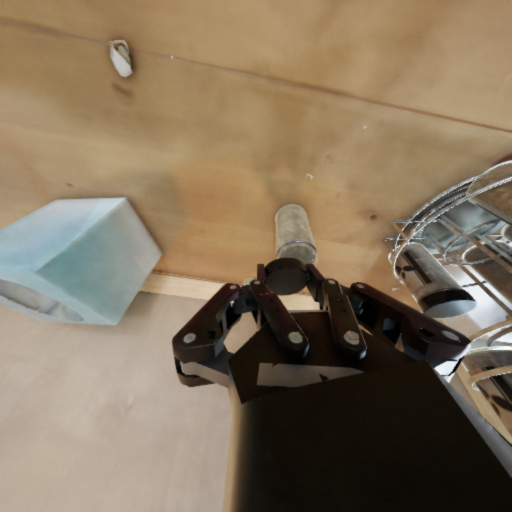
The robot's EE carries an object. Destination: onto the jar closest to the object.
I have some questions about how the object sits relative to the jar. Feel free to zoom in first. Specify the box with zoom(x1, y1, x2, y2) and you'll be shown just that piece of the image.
zoom(240, 220, 350, 330)
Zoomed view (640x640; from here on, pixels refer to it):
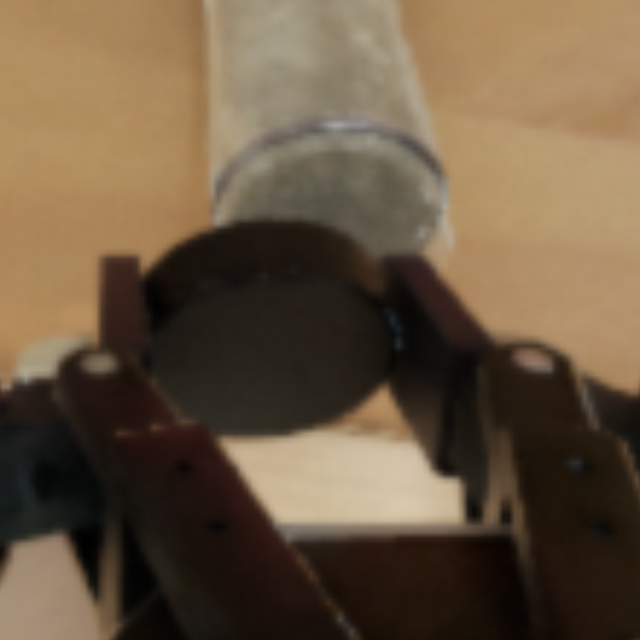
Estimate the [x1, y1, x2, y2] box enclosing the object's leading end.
[128, 216, 385, 386]
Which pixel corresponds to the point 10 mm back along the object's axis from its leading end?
[264, 354]
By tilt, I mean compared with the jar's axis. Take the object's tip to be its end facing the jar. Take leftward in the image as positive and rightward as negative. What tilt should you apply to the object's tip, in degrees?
-6°
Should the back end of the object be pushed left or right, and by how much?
Left, 6°
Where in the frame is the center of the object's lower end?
[255, 309]
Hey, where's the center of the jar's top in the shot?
[333, 256]
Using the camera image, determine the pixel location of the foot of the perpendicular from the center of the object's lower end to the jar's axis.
[338, 295]
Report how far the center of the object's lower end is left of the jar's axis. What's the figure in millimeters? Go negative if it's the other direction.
14
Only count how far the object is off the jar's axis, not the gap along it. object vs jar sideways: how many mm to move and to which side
14 mm, right
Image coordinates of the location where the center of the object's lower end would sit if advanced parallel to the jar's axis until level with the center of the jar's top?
[253, 271]
